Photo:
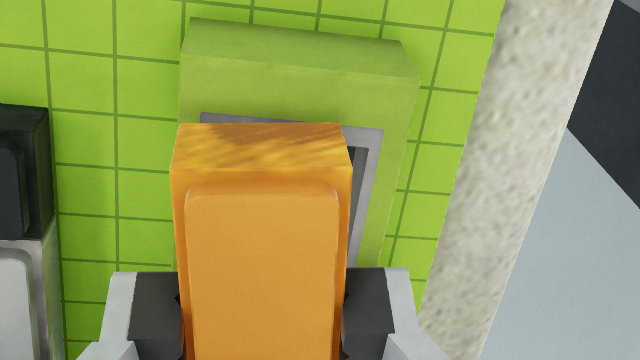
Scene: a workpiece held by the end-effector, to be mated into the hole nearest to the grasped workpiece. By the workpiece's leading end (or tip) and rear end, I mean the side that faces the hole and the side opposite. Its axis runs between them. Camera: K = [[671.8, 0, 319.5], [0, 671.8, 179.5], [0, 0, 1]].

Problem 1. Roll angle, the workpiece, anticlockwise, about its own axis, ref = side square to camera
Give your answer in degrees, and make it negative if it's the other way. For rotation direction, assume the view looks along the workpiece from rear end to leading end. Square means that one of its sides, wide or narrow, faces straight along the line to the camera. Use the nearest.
-0.7
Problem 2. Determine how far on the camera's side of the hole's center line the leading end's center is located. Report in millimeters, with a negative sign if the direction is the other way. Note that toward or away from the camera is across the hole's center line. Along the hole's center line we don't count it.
+14.3
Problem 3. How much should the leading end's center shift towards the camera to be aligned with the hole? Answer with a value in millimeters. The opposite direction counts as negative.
-14.3
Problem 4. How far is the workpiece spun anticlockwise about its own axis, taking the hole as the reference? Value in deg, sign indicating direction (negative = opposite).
+6.2
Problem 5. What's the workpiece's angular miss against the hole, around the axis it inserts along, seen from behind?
6.2 degrees counterclockwise
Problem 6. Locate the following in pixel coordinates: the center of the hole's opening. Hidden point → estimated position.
[275, 260]
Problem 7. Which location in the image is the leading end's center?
[261, 253]
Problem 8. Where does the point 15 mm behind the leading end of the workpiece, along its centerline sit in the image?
[263, 297]
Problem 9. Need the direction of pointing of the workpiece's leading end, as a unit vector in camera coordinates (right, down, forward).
[-0.09, -0.49, 0.86]
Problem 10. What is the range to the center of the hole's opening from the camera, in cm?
17.1 cm
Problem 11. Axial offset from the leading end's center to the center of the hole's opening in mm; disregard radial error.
16.2 mm
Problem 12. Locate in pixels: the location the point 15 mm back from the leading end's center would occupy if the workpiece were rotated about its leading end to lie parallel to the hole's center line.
[262, 298]
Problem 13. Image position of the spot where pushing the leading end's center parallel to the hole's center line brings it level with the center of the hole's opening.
[261, 213]
